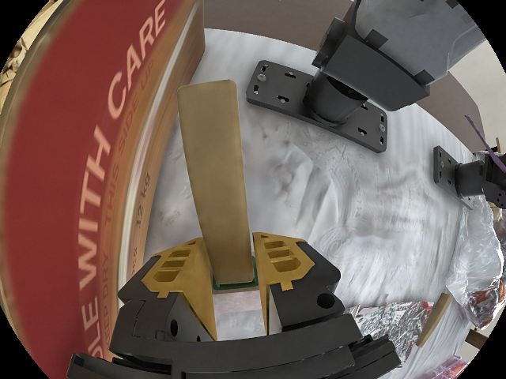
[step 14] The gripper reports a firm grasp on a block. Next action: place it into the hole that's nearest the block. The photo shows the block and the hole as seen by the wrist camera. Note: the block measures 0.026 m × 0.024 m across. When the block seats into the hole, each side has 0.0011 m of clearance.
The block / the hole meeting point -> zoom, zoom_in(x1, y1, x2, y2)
zoom_in(150, 140, 340, 330)
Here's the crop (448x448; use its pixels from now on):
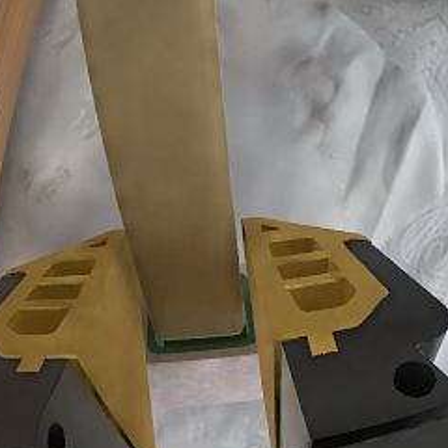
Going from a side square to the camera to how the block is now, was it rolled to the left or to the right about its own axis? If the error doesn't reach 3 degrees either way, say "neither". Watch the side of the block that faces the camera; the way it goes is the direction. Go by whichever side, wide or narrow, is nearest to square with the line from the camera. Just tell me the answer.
left
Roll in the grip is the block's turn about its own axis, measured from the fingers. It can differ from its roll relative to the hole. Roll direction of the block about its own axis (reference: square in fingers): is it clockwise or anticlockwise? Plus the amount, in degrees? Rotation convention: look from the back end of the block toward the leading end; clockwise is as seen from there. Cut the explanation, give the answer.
clockwise, 2 degrees
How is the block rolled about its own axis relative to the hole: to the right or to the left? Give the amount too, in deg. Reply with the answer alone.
left, 2 degrees
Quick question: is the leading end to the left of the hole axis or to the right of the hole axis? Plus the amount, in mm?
0 mm
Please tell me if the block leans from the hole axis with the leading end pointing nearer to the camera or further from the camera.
nearer
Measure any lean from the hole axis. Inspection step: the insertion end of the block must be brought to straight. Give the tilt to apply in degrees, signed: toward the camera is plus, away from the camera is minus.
-2°
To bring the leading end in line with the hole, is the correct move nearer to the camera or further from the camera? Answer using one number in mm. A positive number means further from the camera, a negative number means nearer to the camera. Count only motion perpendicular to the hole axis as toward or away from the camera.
4
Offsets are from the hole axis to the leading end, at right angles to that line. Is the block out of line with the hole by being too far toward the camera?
Yes
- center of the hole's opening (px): (200, 311)
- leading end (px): (200, 310)
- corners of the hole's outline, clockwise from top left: (157, 285), (240, 277), (250, 339), (155, 348)
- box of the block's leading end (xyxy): [158, 280, 244, 342]
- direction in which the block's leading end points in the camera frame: [0.07, 0.90, 0.42]
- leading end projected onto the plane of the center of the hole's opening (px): (202, 320)
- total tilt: 2 degrees
